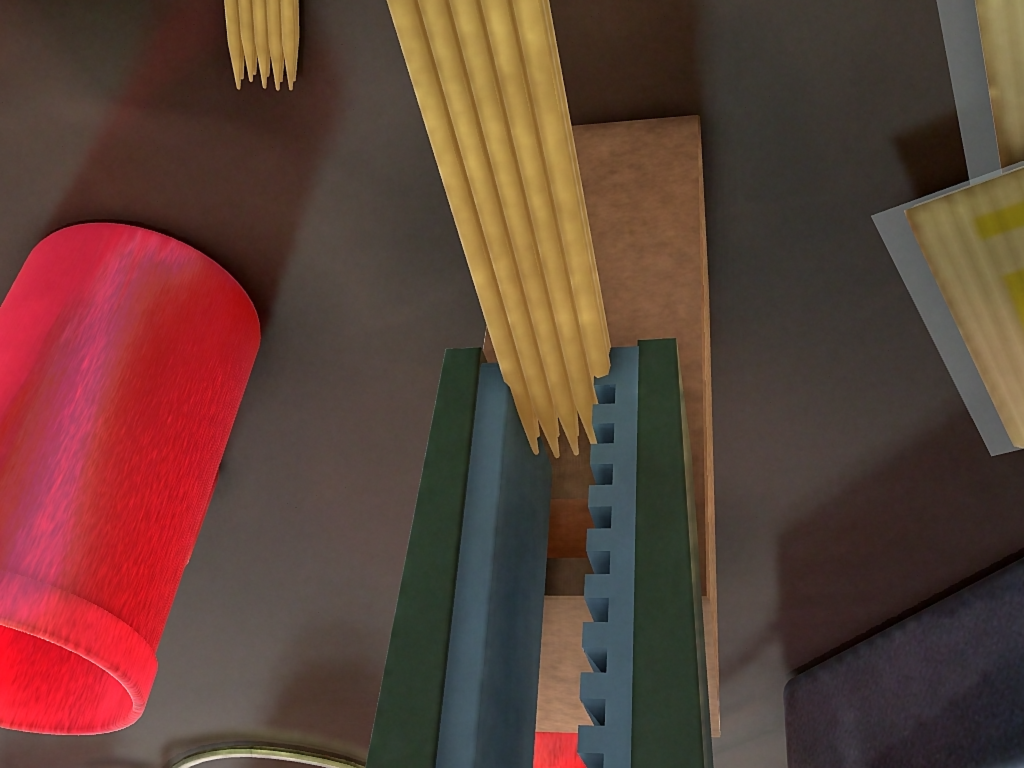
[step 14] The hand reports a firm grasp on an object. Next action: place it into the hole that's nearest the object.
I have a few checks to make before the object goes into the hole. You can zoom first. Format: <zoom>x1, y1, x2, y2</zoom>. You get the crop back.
<zoom>390, 210, 850, 670</zoom>
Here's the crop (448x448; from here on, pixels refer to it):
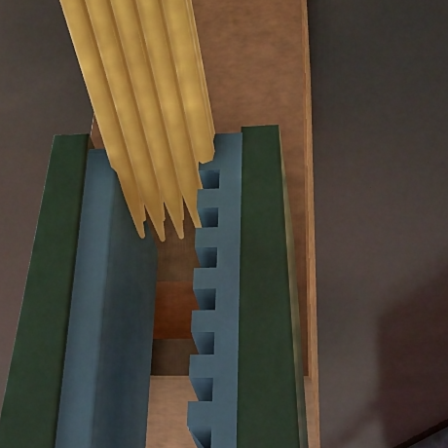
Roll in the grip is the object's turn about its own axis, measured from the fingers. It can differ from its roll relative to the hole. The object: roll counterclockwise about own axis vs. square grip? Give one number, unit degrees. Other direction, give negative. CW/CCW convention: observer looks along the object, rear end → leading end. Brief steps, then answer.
Across its leading end, its midline runs from [141, 233] to [224, 230]
Square in the fingers, that would run from [141, 232] to [224, 230]
So it's rolled about 1° counterclockwise
So: 1
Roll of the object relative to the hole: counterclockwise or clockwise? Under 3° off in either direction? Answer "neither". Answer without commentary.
neither
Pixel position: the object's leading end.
[182, 231]
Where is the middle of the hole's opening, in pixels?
[166, 309]
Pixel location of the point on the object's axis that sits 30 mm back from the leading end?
[131, 20]
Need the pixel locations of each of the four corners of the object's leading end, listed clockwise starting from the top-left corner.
[142, 223], [224, 219], [224, 241], [140, 244]
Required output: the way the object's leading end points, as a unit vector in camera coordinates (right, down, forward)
[0.19, 0.63, 0.76]
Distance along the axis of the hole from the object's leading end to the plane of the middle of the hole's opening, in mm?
13.9 mm
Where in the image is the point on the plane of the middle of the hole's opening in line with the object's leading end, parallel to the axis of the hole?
[198, 302]
